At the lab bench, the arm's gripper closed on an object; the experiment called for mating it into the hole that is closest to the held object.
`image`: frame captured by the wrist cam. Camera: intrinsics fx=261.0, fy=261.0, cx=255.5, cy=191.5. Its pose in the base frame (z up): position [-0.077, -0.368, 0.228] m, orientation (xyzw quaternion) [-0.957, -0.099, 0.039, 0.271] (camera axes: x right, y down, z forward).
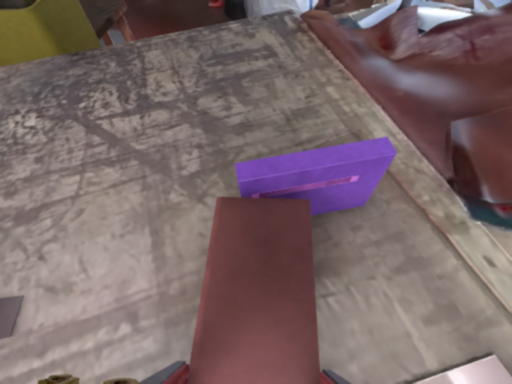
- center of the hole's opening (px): [305, 187]
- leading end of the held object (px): [263, 197]
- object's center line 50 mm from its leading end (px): [259, 265]
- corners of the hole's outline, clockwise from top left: [259, 193], [351, 176], [349, 181], [259, 197]
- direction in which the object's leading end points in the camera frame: [0.06, -0.84, 0.53]
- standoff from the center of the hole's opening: 7 mm
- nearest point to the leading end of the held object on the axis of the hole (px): [307, 194]
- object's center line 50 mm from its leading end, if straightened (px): [277, 264]
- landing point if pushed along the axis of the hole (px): [261, 190]
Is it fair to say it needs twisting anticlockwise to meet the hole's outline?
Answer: Yes
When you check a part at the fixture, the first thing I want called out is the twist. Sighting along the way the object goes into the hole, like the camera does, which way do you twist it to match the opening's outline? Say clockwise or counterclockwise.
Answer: counterclockwise
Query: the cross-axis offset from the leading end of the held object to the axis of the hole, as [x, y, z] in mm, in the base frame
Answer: [32.0, 12.8, -6.2]
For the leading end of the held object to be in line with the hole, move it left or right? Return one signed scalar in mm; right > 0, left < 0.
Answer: 32
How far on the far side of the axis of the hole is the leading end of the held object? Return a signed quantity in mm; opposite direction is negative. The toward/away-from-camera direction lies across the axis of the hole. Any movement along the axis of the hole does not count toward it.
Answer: -13
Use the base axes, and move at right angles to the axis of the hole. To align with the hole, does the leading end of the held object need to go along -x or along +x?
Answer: +x
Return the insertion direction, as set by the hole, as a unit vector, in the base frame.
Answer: [-0.37, 0.93, 0.00]
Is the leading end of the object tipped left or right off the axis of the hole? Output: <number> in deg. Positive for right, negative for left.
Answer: 13
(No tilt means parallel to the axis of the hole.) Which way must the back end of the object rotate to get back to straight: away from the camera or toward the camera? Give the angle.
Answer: Away from the camera, 3°
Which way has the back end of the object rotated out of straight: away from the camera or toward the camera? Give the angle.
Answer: Toward the camera, 3°
